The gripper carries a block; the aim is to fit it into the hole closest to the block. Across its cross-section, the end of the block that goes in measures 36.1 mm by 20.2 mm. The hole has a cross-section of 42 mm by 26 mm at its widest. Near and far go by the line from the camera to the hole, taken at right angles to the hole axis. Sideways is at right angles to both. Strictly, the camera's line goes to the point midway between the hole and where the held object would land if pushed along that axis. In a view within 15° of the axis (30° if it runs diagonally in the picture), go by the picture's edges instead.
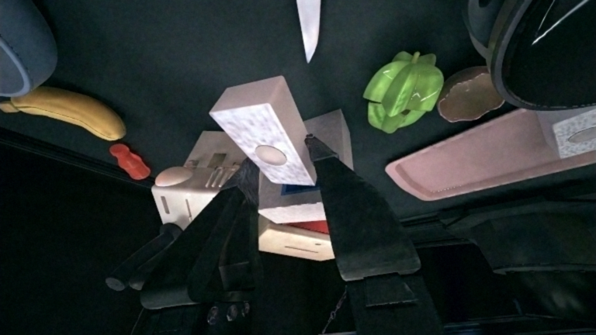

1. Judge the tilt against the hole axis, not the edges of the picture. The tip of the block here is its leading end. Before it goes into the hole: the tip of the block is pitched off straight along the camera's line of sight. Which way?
Away from the lens
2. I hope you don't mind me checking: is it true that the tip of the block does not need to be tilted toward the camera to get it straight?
No
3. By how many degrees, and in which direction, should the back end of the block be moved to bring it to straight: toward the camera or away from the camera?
5°, away from the camera
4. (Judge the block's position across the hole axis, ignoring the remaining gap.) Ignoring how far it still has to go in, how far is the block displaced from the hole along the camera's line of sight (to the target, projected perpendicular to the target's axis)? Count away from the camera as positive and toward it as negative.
-9.0 mm
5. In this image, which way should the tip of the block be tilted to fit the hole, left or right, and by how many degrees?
Right, 6 degrees
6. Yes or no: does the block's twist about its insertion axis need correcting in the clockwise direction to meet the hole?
No
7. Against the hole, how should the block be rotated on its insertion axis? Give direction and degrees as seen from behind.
Anticlockwise 9°
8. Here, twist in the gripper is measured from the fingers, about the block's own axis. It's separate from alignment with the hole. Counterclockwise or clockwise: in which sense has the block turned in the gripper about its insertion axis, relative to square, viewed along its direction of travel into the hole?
Clockwise
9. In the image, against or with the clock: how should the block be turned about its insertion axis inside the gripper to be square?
against the clock
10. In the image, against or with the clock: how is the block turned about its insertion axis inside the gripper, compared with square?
with the clock
